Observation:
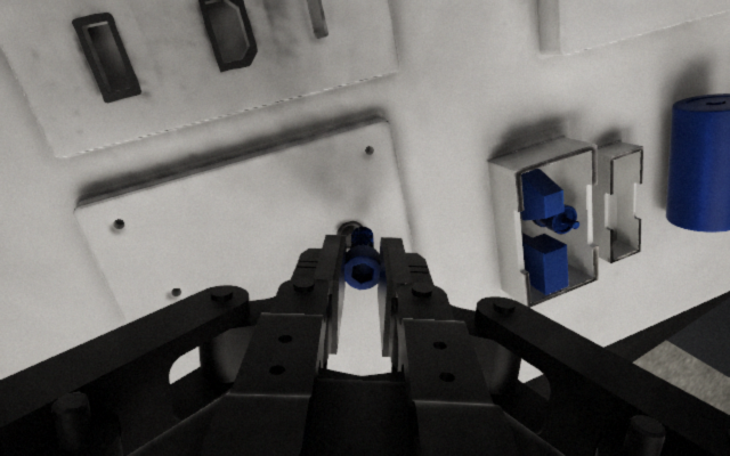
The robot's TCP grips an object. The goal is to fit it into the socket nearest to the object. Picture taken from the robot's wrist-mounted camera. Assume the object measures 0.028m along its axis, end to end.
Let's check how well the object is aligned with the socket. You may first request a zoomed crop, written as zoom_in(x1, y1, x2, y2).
zoom_in(320, 200, 440, 320)
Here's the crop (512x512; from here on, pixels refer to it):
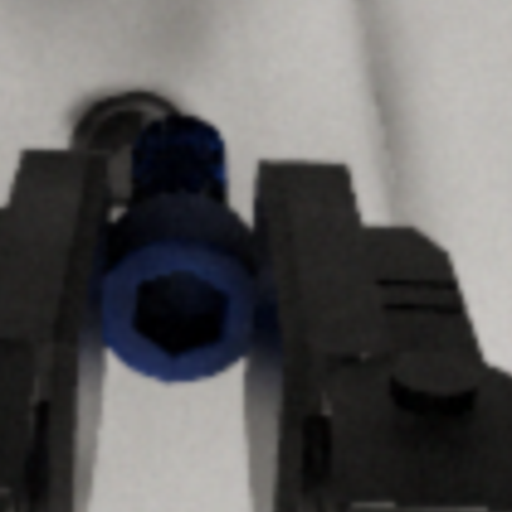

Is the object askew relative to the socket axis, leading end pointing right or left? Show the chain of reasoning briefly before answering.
Leading end at [179, 153]
20 mm back along its center line: [179, 262]
If it were straight, that would be at [259, 237]
The difference has a component of 76.4 px left
At about 12.15 px/mm, that's 76.4 / 12.15 = 6.3 mm
Its rear end leans asin(6.3 / 20) = 18° that way, so its leading end points right
=> Right

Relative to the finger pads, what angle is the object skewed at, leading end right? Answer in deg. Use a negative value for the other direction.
-1

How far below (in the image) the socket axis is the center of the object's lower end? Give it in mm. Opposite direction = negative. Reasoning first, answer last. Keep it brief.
Leading end at [179, 153], socket at [130, 150]
Gap along the axis ≈ 9.6 mm
Pushed straight in, it lands at [145, 118]
Its miss has a component of 29.9 px toward the top of the picture
Scale that way ≈ 10.18 px/mm
Offset = 29.9 / 10.18 = 2.9 mm
=> -2.9

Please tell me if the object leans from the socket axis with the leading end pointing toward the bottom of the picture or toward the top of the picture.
Up

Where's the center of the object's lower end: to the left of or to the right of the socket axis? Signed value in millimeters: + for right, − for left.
+1.5
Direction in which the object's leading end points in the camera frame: [-0.01, -0.41, 0.91]
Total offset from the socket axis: 3.3 mm
